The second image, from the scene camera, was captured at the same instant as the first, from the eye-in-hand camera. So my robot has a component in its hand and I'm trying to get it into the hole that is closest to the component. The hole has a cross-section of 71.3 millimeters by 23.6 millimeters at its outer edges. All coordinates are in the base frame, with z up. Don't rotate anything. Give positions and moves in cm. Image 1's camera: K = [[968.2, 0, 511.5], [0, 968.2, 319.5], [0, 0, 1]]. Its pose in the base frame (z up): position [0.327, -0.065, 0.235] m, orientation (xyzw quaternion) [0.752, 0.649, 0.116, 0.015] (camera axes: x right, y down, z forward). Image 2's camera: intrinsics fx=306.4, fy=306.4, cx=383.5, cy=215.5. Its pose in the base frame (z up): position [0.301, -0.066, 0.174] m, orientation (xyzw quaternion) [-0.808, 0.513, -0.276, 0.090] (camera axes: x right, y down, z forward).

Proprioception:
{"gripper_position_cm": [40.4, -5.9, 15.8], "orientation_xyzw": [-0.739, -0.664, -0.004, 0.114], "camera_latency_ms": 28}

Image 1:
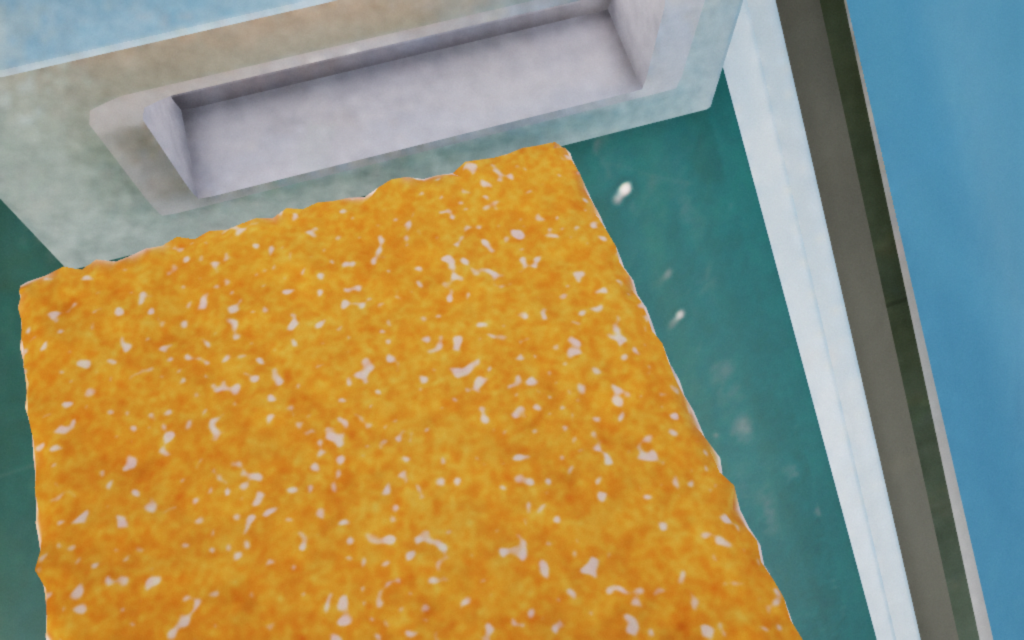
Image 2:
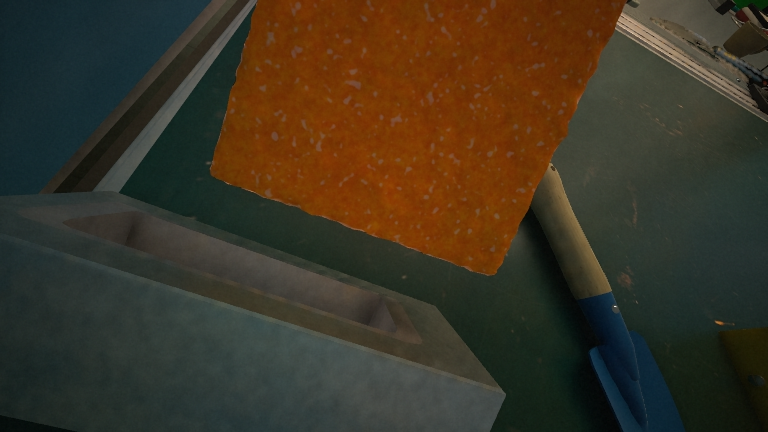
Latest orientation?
[-0.739, -0.664, -0.004, 0.114]
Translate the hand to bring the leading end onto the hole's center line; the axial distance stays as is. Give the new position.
[40.2, -4.0, 15.8]
